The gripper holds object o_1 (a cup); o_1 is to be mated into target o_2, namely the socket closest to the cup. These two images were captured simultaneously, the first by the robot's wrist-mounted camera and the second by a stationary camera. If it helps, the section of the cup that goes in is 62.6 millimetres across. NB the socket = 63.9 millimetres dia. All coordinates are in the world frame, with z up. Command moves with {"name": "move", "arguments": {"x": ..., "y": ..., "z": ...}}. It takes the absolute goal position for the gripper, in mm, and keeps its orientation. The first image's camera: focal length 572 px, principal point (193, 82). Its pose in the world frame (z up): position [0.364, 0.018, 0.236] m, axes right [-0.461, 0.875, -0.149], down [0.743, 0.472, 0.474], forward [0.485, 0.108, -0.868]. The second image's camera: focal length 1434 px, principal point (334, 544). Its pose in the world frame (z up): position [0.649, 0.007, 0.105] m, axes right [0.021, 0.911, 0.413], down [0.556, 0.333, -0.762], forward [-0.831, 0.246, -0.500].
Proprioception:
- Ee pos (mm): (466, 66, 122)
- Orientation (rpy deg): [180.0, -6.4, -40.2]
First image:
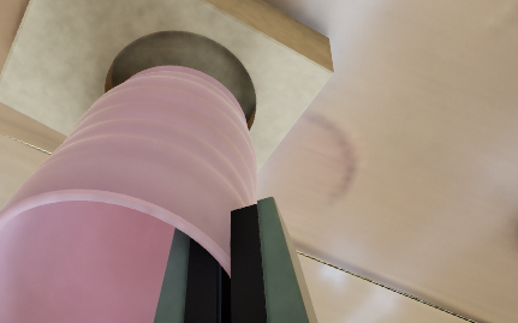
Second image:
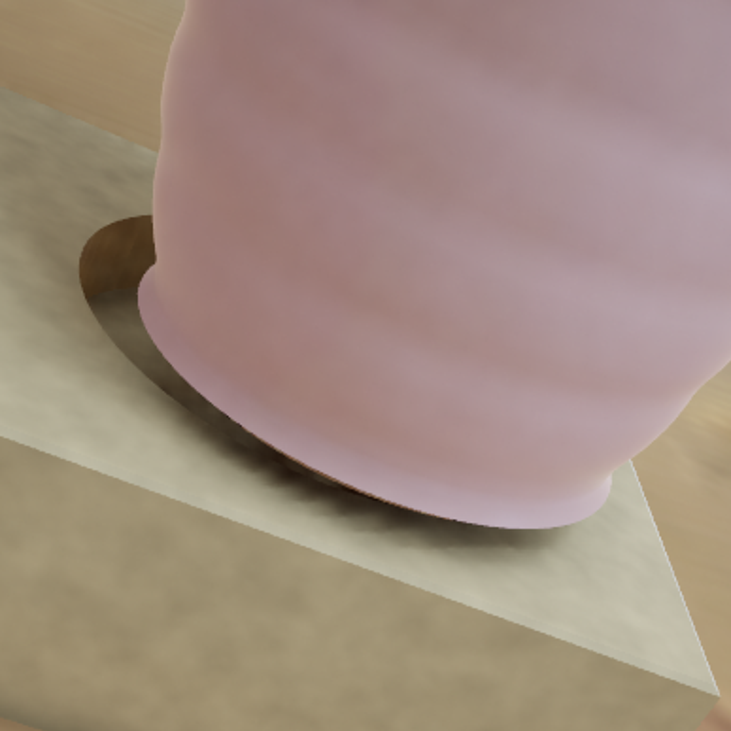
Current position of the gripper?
(466, 66, 122)
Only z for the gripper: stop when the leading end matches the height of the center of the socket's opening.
{"name": "move", "arguments": {"x": 466, "y": 66, "z": 119}}
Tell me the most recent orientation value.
[180.0, -6.4, -40.2]
